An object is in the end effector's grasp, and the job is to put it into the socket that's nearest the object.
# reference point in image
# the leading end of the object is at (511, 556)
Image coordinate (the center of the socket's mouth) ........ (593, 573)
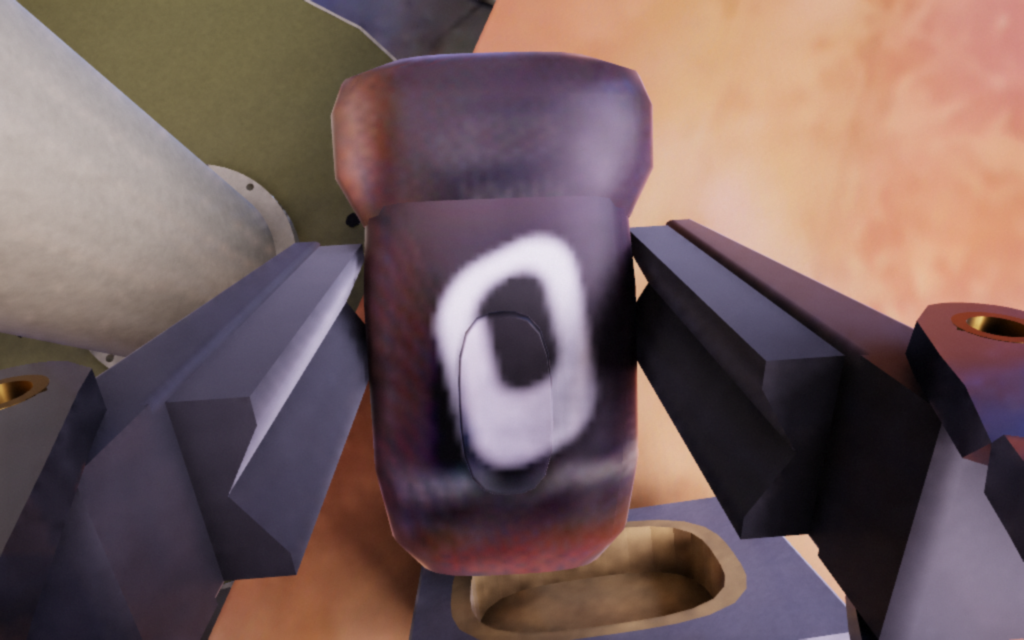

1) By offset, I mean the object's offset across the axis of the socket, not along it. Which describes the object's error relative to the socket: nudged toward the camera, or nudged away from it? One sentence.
It's nudged away from the camera.
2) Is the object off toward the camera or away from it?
away
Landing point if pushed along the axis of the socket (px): (512, 563)
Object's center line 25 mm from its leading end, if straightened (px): (493, 434)
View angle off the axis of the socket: 54 degrees
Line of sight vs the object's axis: 61 degrees
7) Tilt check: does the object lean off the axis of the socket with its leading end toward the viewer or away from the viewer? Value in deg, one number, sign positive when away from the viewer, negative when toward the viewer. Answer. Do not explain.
-6
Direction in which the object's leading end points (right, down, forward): [0.04, 0.99, 0.10]
